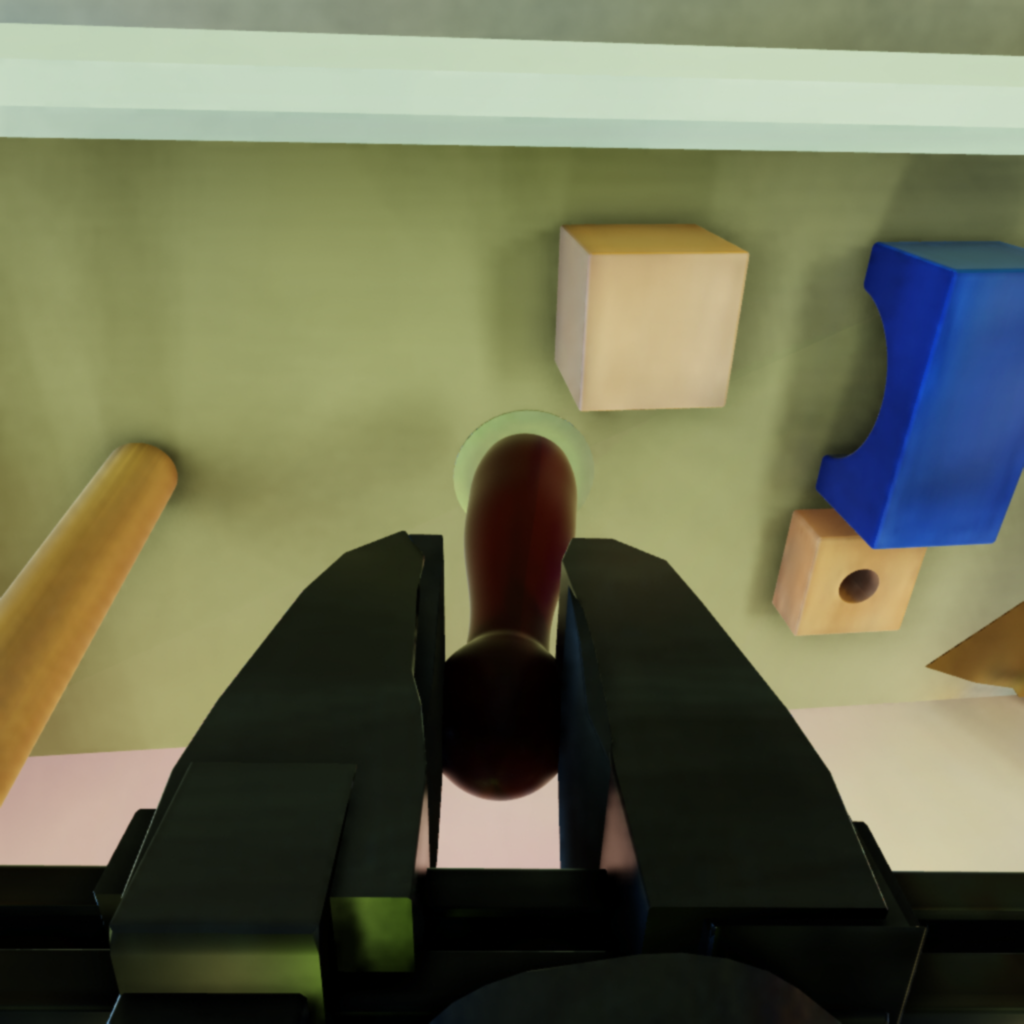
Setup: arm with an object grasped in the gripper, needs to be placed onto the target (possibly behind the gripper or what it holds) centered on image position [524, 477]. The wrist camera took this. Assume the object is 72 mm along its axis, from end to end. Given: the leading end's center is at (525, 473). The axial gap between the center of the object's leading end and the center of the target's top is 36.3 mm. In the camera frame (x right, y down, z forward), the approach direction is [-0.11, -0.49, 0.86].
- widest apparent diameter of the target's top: 142 px
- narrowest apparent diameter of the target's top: 125 px
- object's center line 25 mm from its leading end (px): (518, 544)
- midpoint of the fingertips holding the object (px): (501, 623)
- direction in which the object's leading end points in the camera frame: [0.06, -0.49, 0.87]
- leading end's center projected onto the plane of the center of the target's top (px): (505, 402)

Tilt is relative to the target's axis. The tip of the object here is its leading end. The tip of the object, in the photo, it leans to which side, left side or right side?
right

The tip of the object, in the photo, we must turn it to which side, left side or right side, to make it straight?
left

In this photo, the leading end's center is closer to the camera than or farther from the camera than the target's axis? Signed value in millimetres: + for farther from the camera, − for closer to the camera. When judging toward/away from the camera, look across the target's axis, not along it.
-19.8

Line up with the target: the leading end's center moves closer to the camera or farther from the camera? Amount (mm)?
19.8 mm farther

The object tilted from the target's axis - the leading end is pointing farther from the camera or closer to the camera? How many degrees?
3° farther

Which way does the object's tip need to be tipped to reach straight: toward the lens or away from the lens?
Toward the lens, by 3°.
